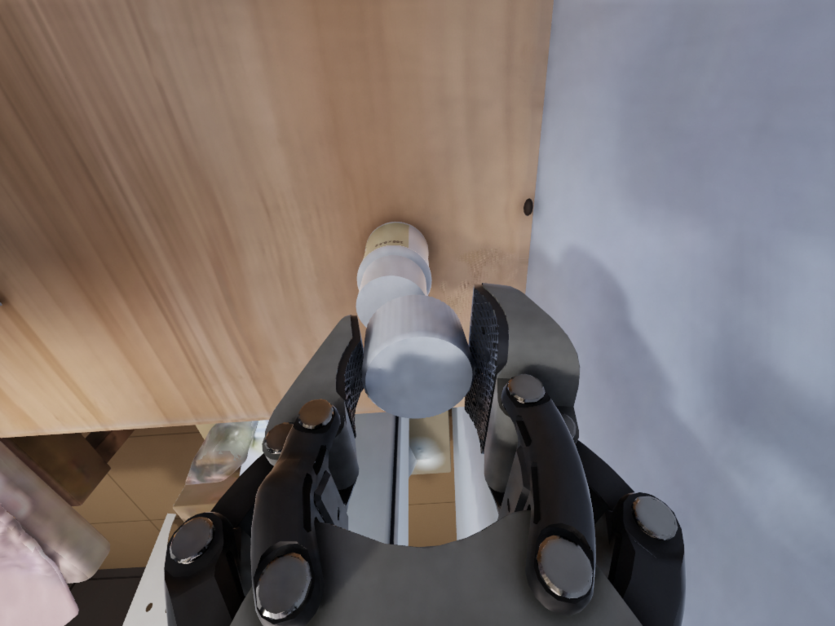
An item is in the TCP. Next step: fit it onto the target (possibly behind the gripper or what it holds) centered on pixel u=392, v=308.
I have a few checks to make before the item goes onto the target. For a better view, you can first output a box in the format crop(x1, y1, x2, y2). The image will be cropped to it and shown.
crop(340, 230, 520, 410)
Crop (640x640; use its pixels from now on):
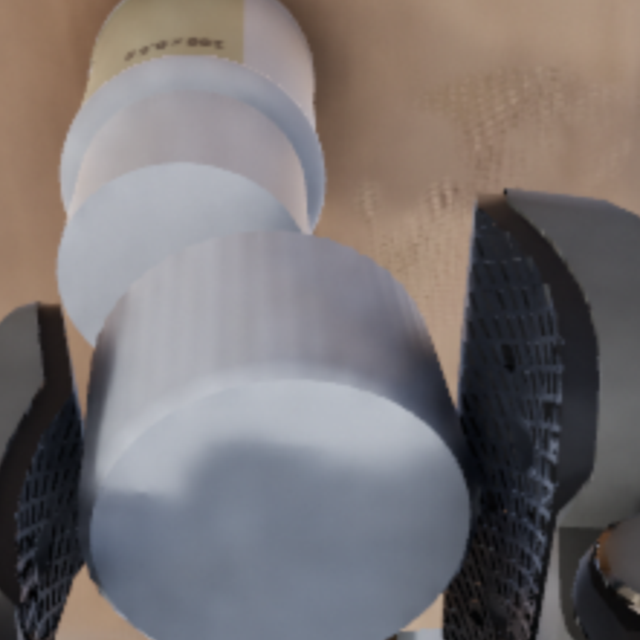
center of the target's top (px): (184, 278)
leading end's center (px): (263, 382)
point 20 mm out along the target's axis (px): (176, 370)
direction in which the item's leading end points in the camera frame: [-0.08, -0.51, 0.85]
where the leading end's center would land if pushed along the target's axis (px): (261, 256)
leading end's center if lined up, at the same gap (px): (173, 406)
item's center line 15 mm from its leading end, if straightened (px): (264, 474)
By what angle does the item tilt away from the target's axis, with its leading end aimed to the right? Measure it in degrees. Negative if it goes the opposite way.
-4
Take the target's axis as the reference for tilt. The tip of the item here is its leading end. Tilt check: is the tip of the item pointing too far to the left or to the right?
left
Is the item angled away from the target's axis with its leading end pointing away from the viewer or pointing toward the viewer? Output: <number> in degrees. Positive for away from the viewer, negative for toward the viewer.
1
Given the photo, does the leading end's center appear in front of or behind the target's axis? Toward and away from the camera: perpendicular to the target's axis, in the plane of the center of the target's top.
in front
